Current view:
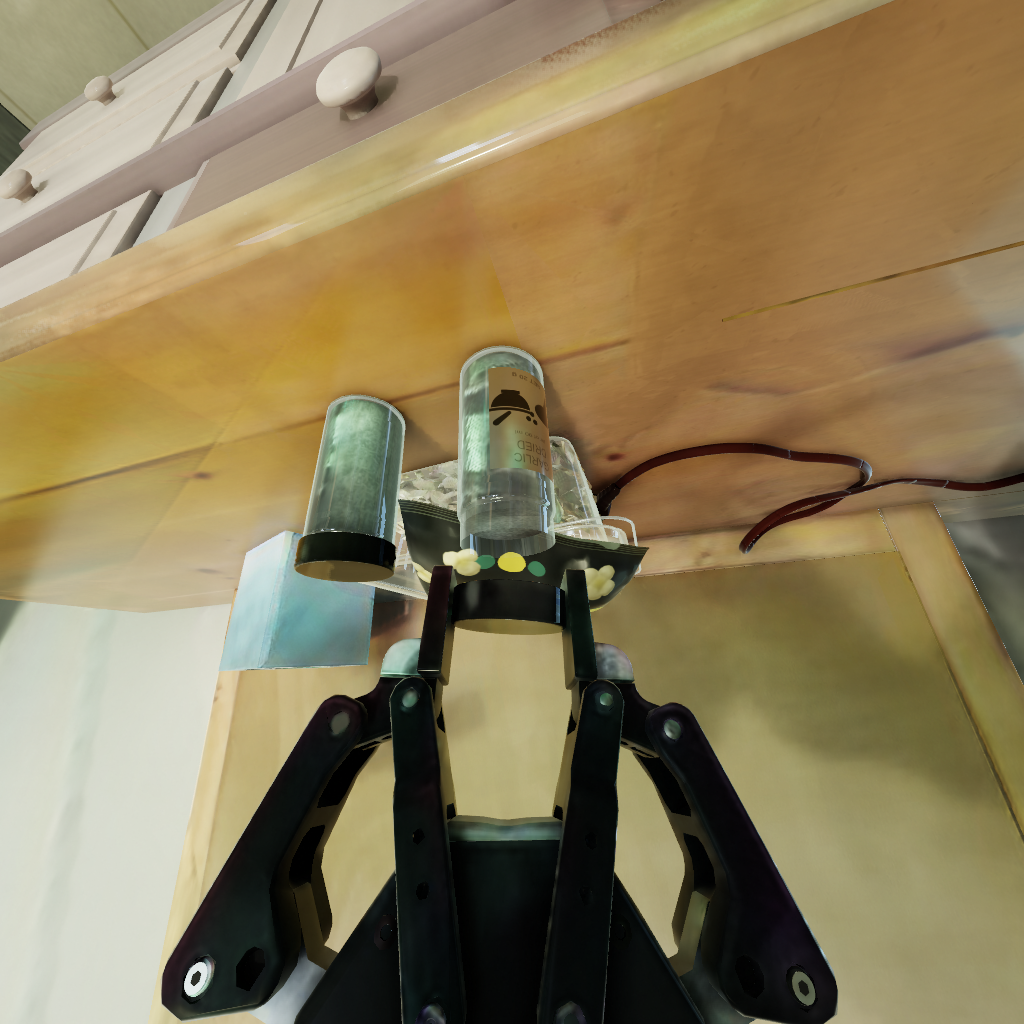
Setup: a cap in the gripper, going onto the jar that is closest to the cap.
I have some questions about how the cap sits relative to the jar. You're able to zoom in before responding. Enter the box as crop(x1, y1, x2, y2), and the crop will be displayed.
crop(380, 450, 590, 660)
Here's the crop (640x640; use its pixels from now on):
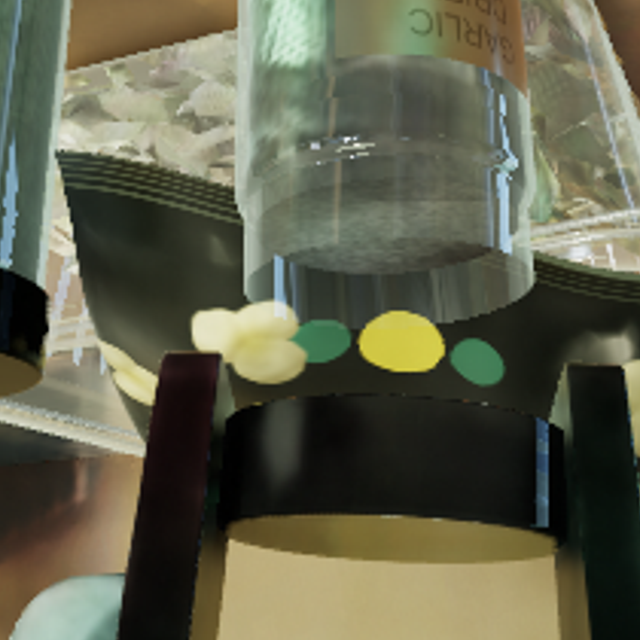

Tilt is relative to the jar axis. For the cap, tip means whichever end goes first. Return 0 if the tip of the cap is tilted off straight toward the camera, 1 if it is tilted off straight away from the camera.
1

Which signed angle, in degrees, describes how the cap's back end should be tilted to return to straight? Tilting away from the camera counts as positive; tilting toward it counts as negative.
+2°

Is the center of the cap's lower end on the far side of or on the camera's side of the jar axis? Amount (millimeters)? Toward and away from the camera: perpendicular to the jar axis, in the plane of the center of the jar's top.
Far side, 0.5 mm

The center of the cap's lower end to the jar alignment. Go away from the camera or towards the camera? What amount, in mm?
Towards, 0.5 mm

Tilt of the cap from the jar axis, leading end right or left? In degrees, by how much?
Right, 5°

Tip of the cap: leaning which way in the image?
Right
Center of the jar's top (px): [387, 231]
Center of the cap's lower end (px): [396, 437]
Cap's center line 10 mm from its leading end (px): [393, 517]
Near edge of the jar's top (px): [385, 177]
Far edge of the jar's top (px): [389, 273]
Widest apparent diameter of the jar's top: 266 px
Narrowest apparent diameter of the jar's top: 95 px
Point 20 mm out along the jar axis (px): [392, 373]
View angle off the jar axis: 69°
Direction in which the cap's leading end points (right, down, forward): [0.05, -0.90, 0.42]
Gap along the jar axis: 28.3 mm
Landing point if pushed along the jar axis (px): [388, 232]
